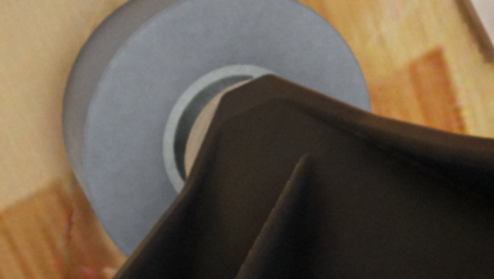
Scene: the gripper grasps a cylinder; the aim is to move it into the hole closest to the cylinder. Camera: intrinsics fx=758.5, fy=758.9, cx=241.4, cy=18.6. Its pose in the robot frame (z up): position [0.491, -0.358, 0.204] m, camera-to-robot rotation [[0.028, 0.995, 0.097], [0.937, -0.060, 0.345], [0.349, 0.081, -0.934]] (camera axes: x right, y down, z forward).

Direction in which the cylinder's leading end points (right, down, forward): [-0.48, -0.15, 0.87]
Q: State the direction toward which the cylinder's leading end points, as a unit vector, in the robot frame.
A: [-0.08, -0.14, -0.99]
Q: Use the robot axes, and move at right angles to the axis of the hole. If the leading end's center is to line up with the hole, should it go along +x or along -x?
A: +x
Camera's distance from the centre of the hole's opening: 18.3 cm
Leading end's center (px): (250, 149)
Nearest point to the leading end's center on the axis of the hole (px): (272, 164)
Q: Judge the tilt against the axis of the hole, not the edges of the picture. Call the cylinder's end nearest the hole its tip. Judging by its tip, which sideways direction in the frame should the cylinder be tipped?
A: Right
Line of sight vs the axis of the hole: 24°
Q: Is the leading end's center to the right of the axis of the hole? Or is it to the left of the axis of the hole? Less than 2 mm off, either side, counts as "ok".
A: Left
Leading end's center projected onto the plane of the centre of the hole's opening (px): (218, 128)
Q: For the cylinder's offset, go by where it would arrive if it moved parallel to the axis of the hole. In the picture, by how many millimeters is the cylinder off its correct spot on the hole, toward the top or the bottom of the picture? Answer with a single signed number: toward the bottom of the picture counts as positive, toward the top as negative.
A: -3.7 mm
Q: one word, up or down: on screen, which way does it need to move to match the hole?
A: down
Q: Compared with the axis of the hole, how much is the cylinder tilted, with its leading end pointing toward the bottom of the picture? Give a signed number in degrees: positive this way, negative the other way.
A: -4
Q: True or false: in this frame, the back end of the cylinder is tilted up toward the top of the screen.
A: False
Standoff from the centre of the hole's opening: 21.0 mm
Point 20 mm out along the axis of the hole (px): (271, 163)
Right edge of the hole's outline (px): (300, 136)
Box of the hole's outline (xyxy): [173, 75, 300, 207]
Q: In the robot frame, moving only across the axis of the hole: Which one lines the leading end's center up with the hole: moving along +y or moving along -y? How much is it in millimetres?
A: +y, 5.0 mm
